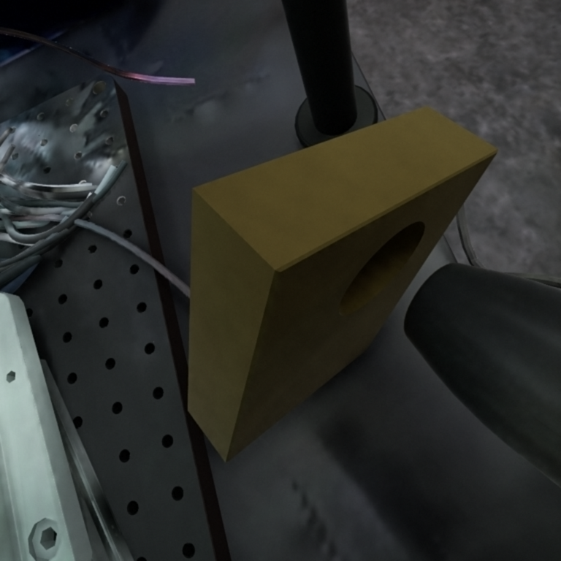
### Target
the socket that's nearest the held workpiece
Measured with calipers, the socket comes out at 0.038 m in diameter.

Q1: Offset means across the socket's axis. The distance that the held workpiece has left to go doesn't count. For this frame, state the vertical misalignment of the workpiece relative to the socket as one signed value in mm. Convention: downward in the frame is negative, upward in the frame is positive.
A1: +2.8 mm
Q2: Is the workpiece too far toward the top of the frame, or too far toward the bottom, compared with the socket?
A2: Too far toward the top
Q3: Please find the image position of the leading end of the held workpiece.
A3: (429, 298)
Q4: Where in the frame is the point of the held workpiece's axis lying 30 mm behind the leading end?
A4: (532, 363)
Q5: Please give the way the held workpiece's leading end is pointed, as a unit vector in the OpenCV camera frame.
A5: [-0.62, -0.50, 0.61]
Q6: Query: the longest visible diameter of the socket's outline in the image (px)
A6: 124 px
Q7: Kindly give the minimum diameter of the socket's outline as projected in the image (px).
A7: 30 px
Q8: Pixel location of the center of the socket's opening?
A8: (382, 270)
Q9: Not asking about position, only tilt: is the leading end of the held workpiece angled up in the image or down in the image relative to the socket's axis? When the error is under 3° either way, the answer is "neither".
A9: down
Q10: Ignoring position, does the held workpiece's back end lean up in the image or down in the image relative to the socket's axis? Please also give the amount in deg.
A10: up, 7°
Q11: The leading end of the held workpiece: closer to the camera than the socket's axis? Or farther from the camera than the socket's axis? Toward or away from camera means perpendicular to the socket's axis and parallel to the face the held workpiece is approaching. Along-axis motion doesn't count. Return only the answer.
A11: closer
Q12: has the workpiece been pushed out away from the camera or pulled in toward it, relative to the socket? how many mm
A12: pulled in toward the camera, 3.7 mm
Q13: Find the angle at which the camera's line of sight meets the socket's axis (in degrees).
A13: 76°
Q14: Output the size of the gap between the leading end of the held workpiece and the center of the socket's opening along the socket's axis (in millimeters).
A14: 16.6 mm
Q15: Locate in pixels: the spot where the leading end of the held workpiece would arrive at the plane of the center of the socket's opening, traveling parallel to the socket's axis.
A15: (386, 262)
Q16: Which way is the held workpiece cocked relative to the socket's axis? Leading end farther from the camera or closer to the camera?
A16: farther
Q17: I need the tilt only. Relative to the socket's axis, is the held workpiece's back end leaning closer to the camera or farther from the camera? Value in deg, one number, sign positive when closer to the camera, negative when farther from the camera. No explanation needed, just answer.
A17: 13
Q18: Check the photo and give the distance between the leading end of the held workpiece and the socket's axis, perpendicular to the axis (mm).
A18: 4.6 mm
